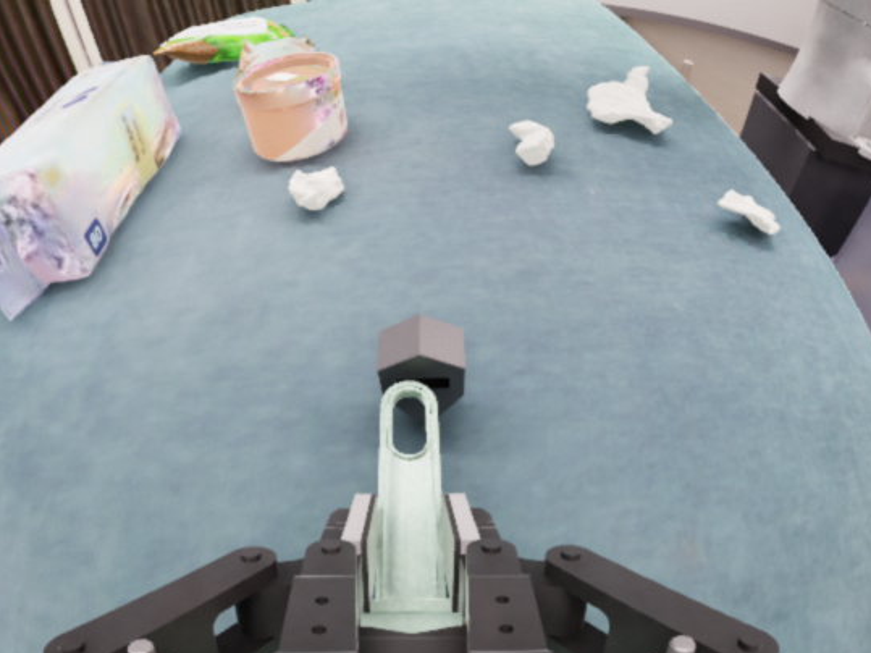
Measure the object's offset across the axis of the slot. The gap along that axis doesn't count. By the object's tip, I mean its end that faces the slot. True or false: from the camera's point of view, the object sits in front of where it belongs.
True
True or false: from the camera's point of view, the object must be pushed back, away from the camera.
True
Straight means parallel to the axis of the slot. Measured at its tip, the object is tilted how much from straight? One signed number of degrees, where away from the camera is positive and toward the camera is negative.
-4°
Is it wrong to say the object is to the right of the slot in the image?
Yes
